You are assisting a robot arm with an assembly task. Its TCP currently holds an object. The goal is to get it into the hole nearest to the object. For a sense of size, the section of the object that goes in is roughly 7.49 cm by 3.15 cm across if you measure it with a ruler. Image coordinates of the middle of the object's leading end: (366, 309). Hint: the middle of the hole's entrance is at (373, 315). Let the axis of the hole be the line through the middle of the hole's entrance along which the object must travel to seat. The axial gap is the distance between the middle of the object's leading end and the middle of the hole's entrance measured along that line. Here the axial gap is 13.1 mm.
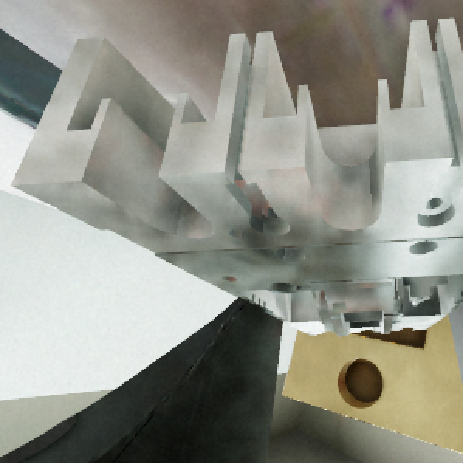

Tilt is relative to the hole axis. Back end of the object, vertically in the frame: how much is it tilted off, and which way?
5°, up
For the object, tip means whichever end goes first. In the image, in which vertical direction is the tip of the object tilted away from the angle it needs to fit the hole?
Down
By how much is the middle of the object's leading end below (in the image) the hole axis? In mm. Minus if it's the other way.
-2.8
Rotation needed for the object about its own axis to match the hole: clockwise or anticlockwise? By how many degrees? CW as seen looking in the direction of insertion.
15 degrees clockwise
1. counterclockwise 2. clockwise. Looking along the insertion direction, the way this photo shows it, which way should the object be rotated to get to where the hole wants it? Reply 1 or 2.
2
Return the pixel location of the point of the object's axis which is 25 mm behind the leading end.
(365, 298)
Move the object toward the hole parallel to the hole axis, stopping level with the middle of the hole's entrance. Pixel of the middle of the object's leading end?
(370, 311)
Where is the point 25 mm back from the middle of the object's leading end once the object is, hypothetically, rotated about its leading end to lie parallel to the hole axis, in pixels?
(355, 303)
